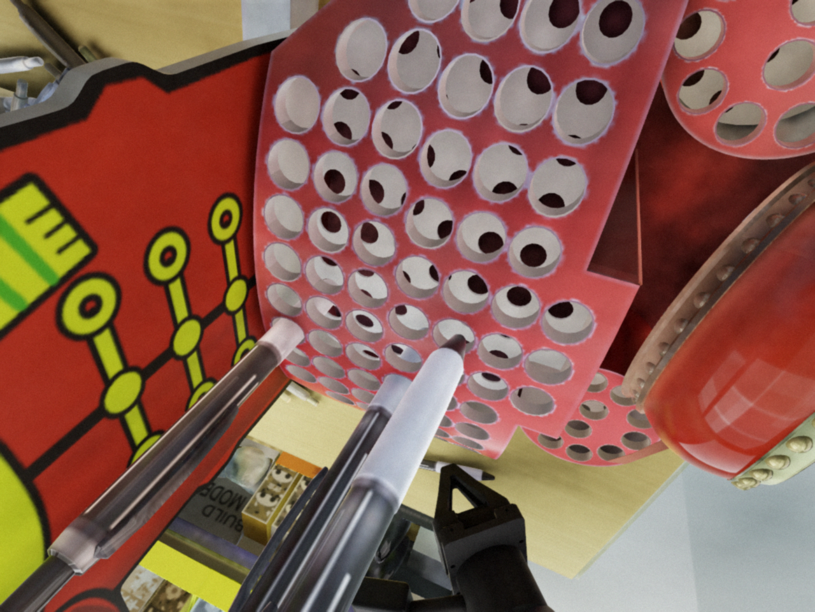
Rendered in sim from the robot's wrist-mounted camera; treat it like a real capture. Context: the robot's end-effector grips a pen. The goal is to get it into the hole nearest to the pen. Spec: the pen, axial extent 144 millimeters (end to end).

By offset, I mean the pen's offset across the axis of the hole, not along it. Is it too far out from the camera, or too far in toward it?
Too far in toward the camera, 3 mm.
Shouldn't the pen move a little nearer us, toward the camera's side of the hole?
No
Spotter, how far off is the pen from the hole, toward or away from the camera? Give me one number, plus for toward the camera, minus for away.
+3 mm
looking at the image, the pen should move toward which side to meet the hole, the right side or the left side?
the left side
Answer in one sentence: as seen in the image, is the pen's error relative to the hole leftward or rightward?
Its error is rightward.
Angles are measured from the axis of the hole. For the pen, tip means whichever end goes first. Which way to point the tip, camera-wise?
Toward the camera.
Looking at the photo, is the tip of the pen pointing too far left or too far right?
It's pointing too far right.
